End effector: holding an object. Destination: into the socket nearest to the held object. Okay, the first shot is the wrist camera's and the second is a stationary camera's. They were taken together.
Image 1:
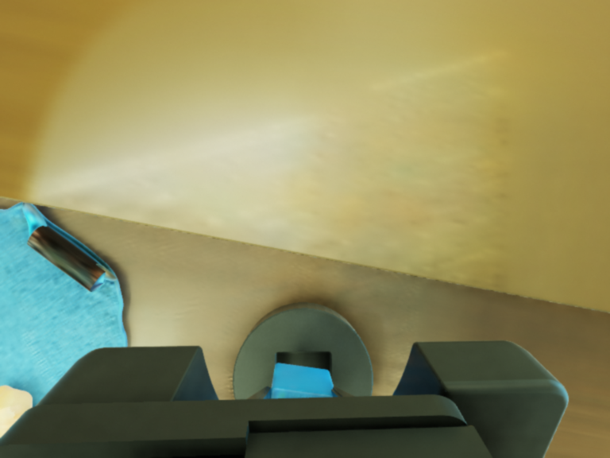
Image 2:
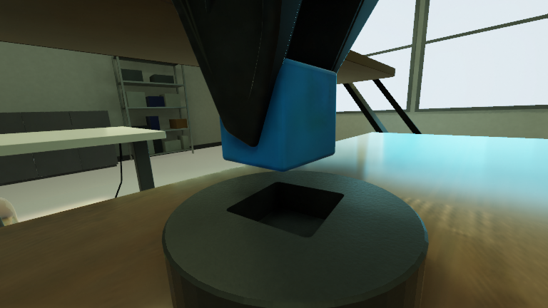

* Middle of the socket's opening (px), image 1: (303, 379)
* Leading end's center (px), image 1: (298, 392)
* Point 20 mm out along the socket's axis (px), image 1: (303, 397)
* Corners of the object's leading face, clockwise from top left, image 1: (275, 361), (329, 369), (322, 423), (267, 415)
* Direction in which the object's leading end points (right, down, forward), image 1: [-0.04, 0.07, 1.00]
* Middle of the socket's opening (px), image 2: (288, 201)
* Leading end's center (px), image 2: (279, 157)
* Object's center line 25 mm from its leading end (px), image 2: (277, 84)
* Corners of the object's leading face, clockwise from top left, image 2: (220, 160), (277, 148), (336, 155), (283, 174)
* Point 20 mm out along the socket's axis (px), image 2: (287, 150)
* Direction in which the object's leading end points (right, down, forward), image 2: [0.03, 0.98, 0.19]
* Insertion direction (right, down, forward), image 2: [0.04, 0.98, 0.20]
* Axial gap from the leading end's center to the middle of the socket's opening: 1.76 cm
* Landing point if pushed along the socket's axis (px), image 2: (281, 203)
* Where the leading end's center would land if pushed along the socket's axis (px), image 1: (298, 377)
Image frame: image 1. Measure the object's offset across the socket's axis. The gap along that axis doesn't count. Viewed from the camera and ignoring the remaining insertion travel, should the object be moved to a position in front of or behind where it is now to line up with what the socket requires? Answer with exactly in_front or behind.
behind
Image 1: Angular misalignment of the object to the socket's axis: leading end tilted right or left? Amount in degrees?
Left, 1°
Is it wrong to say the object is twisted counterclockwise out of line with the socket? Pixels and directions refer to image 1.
Yes
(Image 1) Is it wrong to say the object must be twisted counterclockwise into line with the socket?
No
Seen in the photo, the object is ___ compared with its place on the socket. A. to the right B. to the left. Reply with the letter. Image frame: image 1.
B
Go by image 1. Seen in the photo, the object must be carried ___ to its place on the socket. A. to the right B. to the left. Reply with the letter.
A
